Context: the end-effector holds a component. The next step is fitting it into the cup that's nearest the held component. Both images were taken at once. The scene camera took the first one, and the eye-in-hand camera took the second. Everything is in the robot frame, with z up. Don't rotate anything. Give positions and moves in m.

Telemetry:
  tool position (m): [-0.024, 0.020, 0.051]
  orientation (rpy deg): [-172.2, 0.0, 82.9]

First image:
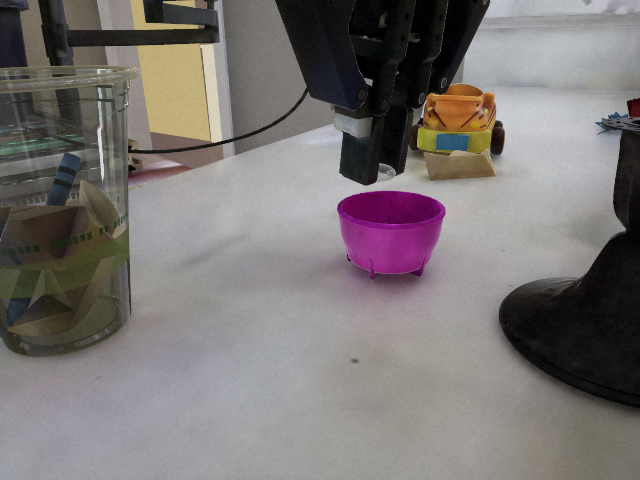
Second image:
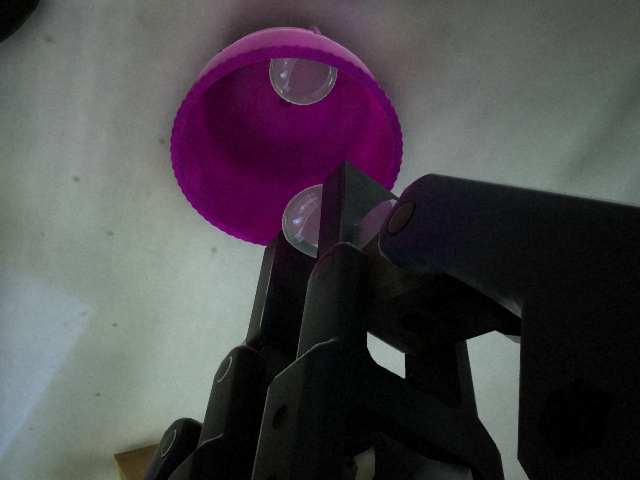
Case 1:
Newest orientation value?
[-172.2, 0.0, 82.9]
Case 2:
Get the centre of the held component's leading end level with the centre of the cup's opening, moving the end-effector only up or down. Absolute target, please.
[-0.024, 0.020, 0.037]
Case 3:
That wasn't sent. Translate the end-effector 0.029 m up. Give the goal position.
[-0.024, 0.020, 0.080]
